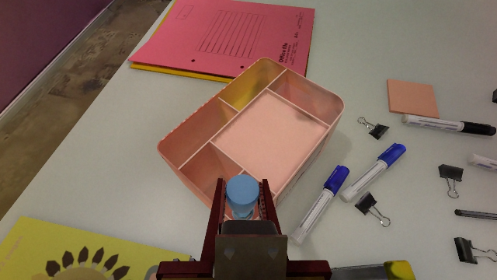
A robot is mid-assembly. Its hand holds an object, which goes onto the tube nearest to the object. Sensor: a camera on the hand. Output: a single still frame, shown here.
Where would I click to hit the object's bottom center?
(241, 199)
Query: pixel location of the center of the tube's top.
(242, 208)
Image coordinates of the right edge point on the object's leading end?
(256, 200)
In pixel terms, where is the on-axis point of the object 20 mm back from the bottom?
(242, 189)
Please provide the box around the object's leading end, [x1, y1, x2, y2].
[227, 186, 256, 214]
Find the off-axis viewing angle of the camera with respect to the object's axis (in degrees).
24°
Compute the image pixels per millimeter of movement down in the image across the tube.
1.0
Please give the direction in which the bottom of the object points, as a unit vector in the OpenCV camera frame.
[-0.07, 0.63, 0.77]
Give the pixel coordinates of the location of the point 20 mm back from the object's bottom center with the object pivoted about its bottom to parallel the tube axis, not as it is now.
(240, 192)
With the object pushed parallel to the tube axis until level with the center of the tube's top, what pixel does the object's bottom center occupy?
(243, 211)
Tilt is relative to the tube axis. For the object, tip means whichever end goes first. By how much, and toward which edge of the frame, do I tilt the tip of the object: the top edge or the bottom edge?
9° toward the top edge
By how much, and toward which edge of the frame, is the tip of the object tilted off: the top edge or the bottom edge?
9° toward the bottom edge
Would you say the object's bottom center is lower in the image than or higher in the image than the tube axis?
Lower
